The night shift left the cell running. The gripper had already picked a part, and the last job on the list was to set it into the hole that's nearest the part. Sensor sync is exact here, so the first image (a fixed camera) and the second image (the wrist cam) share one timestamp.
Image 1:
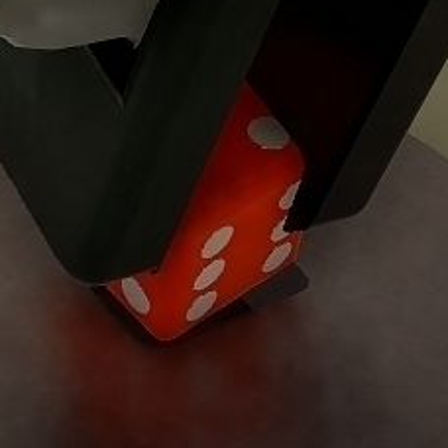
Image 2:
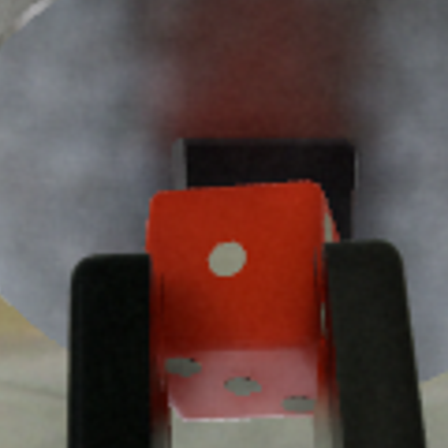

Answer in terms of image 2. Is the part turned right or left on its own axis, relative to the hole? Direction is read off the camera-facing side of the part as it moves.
Left
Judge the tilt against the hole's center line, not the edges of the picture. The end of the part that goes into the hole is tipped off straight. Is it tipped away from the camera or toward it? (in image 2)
toward
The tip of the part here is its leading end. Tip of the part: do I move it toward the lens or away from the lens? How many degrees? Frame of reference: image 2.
Away from the lens, 15°
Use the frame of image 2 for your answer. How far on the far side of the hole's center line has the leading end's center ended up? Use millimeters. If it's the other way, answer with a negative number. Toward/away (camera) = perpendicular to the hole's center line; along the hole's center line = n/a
0.3
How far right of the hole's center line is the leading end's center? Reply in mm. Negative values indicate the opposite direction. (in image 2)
-1.0
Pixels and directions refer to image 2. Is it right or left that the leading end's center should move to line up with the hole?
Right
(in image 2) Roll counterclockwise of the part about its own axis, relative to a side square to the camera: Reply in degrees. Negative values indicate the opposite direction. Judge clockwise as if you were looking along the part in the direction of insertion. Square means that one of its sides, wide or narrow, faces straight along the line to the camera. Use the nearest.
14
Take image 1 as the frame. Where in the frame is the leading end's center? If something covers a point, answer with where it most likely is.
(167, 243)
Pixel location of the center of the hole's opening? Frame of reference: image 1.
(176, 259)
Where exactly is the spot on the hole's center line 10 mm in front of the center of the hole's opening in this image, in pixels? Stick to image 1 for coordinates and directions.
(176, 164)
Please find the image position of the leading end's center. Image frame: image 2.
(252, 224)
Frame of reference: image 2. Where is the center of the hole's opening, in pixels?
(265, 205)
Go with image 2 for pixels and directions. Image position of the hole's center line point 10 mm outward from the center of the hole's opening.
(260, 287)
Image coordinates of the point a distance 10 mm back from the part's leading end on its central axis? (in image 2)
(246, 326)
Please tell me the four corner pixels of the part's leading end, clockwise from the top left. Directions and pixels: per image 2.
(147, 185), (321, 173), (351, 261), (191, 271)
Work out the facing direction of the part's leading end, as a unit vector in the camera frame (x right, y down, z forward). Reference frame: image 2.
[0.05, -0.78, 0.62]
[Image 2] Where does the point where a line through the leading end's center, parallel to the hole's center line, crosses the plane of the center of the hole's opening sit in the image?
(253, 206)
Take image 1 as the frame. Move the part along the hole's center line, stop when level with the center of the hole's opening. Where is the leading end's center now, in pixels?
(167, 264)
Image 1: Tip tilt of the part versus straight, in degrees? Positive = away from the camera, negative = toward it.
+13°
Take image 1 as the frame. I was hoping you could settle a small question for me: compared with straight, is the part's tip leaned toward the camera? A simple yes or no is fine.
No
